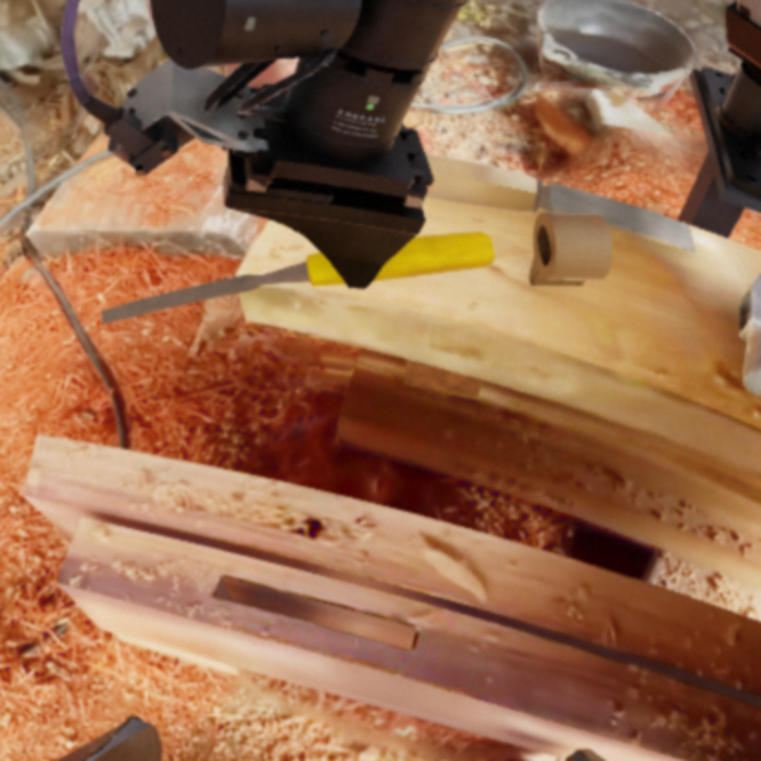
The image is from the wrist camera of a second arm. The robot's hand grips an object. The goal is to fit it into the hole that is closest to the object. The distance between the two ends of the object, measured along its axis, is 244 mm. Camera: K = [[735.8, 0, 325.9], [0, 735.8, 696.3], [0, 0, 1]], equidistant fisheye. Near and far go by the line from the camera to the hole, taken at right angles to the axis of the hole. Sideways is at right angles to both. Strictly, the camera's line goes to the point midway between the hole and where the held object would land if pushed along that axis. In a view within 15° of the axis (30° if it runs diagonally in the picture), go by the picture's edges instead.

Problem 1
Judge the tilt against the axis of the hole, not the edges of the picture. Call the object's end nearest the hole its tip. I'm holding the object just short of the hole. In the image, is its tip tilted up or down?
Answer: Up

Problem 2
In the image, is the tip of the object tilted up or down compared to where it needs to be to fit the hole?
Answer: up

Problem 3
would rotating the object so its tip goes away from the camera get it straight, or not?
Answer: yes

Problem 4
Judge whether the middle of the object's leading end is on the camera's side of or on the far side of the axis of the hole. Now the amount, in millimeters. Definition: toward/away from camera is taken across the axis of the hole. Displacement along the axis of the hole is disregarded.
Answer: Hard to tell from this view: somewhere between 10.0 mm to the camera's side and 5.0 mm to the far side. I'd look again from closer, or from another side.

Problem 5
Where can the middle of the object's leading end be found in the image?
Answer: (492, 248)

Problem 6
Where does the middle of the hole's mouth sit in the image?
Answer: (544, 245)

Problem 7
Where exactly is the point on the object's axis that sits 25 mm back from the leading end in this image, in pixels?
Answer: (452, 252)

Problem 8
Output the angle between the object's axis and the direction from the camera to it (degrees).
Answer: 78

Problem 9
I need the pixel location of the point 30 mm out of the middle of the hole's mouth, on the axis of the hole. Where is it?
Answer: (497, 245)

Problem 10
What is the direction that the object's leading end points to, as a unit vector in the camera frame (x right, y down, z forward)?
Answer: [0.99, -0.14, -0.10]

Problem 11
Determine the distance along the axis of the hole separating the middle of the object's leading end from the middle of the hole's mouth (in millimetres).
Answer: 32.5

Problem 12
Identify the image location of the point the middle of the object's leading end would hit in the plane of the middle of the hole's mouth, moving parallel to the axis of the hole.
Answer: (543, 248)

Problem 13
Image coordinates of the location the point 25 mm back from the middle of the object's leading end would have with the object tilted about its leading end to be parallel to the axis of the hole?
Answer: (452, 250)
